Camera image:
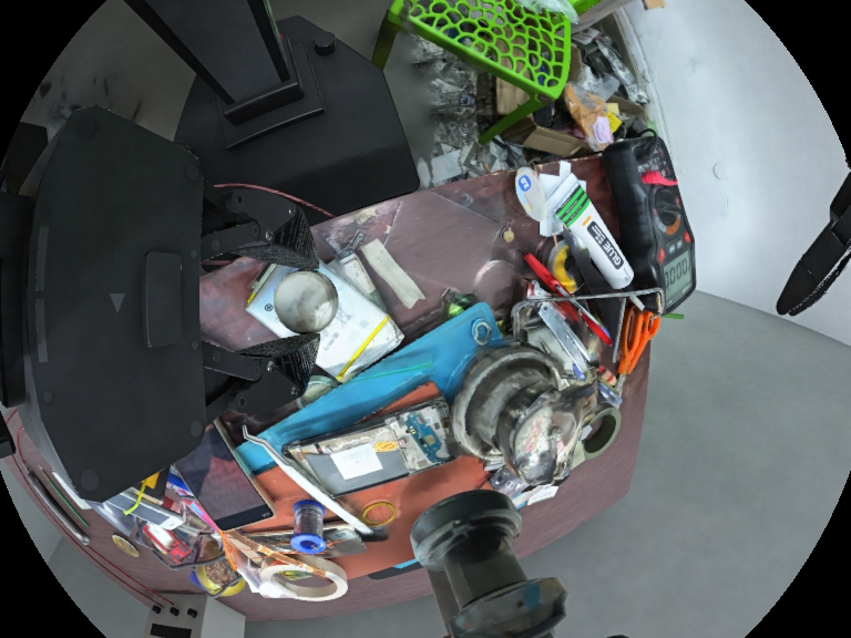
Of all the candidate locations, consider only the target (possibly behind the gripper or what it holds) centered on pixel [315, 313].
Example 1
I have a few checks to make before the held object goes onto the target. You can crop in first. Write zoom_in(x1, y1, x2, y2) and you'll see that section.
zoom_in(130, 140, 470, 480)
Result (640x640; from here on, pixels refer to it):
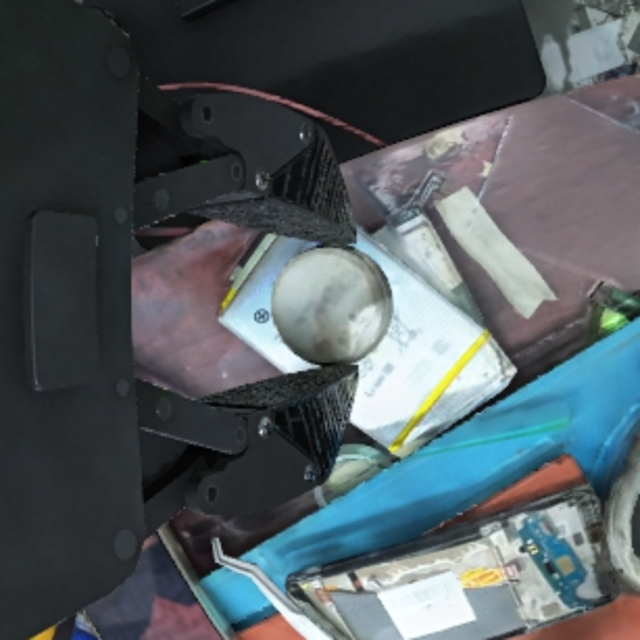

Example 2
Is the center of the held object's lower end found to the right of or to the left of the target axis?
Left
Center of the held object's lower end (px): (335, 305)
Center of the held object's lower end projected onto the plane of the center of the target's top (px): (342, 291)

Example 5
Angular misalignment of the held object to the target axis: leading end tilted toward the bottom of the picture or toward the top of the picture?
Down

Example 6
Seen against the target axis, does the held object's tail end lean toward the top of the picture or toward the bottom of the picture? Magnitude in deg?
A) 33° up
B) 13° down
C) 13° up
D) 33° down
C

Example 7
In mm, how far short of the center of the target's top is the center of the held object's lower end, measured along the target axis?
Can't tell exactly at this size: about 18 to 43 mm. A closer look would help.
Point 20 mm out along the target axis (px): (344, 341)
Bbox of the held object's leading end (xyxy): [277, 245, 393, 364]

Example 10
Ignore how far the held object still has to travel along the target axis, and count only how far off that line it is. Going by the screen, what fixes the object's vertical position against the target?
Bring it lower
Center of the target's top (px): (349, 326)
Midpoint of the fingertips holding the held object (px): (347, 304)
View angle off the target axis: 16°
